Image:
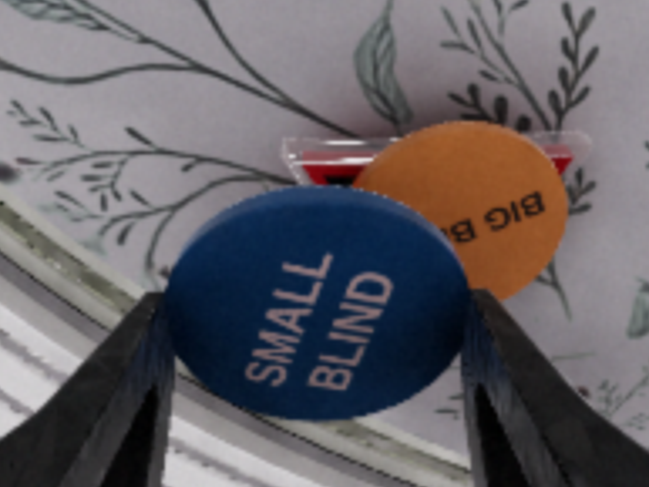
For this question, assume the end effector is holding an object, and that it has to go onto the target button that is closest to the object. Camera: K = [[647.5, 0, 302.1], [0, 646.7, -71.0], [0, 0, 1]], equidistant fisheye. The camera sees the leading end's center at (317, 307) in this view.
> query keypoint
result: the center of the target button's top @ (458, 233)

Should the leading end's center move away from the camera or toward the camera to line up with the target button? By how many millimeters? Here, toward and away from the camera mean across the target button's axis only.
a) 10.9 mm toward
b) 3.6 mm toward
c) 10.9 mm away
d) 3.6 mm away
c
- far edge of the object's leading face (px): (339, 400)
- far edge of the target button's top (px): (464, 316)
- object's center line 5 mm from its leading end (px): (317, 326)
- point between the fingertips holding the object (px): (317, 318)
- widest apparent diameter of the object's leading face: 296 px
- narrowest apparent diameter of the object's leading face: 218 px
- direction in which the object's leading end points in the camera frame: [0.02, -0.12, 0.99]
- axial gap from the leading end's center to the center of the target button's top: 30.2 mm
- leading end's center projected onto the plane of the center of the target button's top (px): (320, 212)
